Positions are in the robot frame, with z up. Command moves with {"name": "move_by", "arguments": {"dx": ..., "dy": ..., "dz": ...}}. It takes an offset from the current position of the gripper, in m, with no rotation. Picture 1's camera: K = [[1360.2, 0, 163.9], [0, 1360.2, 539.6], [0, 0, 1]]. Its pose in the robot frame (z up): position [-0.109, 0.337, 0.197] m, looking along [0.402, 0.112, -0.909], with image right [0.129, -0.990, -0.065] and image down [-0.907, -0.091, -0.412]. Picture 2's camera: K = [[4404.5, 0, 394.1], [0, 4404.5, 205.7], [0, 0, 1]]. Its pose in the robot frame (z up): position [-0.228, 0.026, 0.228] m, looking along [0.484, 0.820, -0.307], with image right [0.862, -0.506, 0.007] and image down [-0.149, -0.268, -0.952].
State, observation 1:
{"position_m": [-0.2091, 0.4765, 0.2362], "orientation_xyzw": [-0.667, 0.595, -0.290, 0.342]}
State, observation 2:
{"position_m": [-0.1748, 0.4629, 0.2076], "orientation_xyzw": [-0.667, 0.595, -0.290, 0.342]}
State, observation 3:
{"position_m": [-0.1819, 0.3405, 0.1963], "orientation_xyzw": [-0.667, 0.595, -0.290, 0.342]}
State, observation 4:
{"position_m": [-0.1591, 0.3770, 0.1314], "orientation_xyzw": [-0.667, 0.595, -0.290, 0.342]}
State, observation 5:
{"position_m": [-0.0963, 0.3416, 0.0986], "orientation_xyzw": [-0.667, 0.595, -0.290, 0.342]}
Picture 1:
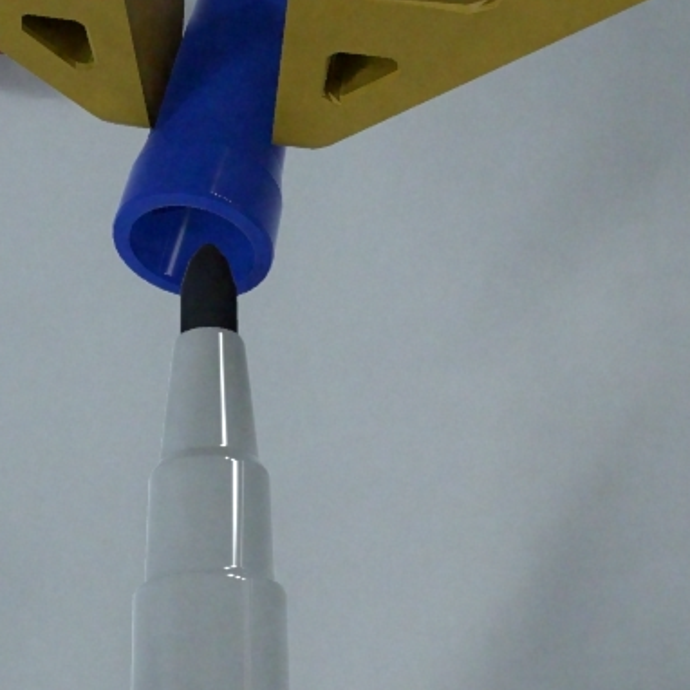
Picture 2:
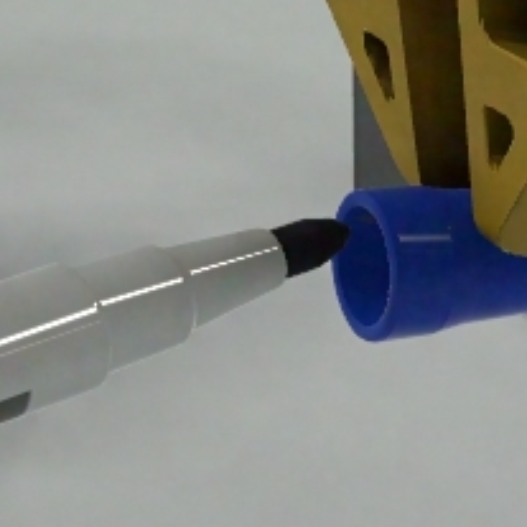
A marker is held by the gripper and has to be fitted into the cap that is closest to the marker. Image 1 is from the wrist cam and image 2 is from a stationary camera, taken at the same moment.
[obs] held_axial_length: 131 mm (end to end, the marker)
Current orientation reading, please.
[-0.667, 0.595, -0.290, 0.342]
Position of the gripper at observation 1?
[-0.2091, 0.4765, 0.2362]
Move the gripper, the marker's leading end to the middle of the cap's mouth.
{"name": "move_by", "arguments": {"dx": 0.0027, "dy": 0.0019, "dz": -0.0044}}
